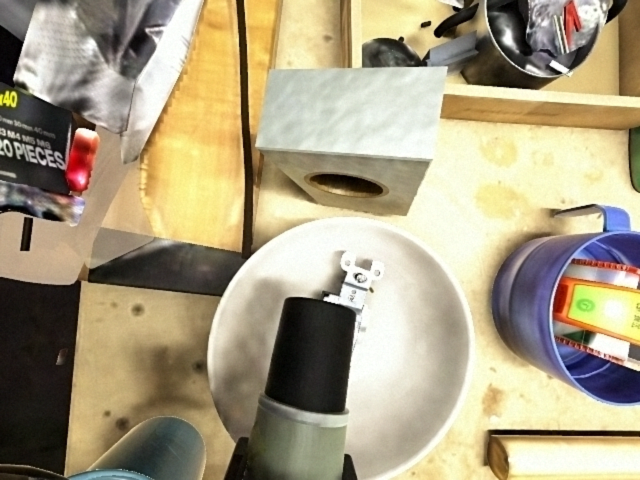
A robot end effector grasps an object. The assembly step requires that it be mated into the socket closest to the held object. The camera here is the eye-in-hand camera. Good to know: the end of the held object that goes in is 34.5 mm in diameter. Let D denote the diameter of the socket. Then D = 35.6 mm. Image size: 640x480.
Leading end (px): (320, 303)
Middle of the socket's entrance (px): (345, 186)
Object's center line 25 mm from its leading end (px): (310, 362)
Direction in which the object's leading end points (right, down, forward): [0.18, -0.92, 0.34]
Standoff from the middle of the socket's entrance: 56.5 mm
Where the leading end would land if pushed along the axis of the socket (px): (340, 185)
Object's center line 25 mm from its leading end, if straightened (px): (311, 357)
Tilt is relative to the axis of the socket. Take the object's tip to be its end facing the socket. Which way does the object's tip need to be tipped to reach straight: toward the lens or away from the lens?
Toward the lens, by 18°.
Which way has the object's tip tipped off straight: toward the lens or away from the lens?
Away from the lens, by 18°.
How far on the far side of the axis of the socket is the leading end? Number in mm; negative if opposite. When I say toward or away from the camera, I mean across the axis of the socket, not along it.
-0.3
